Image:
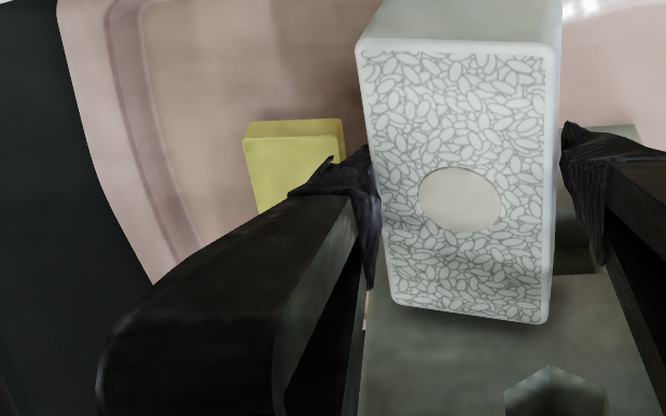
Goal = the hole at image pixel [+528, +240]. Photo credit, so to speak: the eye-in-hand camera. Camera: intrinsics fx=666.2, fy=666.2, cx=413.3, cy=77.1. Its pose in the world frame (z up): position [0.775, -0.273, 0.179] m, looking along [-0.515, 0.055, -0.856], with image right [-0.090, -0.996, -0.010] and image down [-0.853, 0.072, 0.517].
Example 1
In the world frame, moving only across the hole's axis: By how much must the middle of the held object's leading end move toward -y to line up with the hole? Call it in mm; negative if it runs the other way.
14.5
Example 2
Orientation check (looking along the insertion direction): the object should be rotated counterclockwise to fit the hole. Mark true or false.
True
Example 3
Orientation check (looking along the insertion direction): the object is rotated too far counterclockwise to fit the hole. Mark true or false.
False
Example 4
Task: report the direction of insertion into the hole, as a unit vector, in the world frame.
[-1.00, 0.00, 0.00]
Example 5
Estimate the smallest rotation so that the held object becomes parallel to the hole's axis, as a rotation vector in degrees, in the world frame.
[0, 0, 0]
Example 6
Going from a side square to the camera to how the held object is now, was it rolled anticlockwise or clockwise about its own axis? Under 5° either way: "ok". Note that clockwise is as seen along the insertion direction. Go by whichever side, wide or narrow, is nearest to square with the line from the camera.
clockwise
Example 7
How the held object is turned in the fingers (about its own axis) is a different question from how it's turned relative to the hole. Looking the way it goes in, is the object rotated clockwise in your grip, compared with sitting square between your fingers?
Yes
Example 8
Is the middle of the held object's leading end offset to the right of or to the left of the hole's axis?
left
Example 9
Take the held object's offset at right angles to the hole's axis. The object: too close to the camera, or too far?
Too close
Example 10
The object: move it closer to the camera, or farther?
Farther
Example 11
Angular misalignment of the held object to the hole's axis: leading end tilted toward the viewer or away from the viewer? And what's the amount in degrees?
0°
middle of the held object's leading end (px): (476, 279)
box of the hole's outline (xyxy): [455, 205, 611, 280]
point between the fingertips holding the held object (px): (467, 148)
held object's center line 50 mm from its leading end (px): (464, 107)
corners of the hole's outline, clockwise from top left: (455, 212), (590, 205), (611, 272), (458, 280)
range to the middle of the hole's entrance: 18.2 cm
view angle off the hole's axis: 45°
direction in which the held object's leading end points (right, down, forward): [0.09, 0.85, 0.51]
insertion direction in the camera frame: [0.09, 0.85, 0.51]
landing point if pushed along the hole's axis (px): (476, 287)
